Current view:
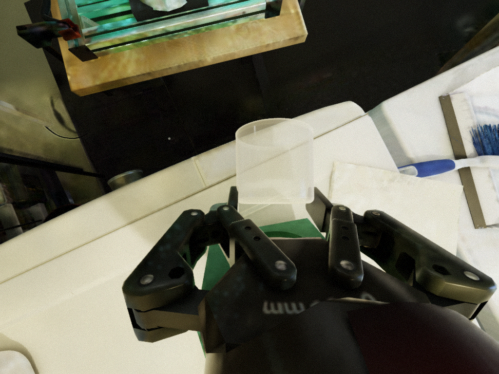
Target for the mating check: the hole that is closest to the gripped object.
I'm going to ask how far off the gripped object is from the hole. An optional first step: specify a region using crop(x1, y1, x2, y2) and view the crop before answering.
crop(150, 90, 390, 330)
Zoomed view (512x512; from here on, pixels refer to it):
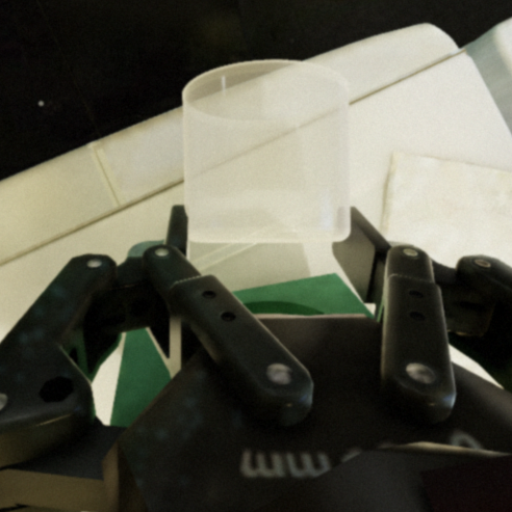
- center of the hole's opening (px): (259, 349)
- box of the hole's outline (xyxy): [169, 301, 355, 422]
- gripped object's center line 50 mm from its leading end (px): (263, 115)
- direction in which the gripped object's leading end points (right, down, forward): [0.00, 0.99, -0.10]
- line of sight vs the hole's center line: 53 deg
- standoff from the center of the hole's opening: 35 mm
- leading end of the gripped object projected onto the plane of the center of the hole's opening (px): (275, 320)
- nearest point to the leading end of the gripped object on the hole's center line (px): (248, 263)
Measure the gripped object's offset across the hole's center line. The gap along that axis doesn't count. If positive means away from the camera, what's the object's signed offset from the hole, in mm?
+17 mm
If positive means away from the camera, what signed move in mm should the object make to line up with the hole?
-17 mm
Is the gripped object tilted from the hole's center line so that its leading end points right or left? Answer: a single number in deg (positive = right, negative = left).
-6
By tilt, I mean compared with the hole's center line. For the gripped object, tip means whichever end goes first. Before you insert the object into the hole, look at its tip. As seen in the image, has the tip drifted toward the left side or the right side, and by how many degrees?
The left side, 6 degrees
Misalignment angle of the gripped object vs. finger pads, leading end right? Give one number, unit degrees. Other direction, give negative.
0
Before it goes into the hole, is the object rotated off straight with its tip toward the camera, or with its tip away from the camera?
It's rotated with its tip toward the camera.
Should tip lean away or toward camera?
away
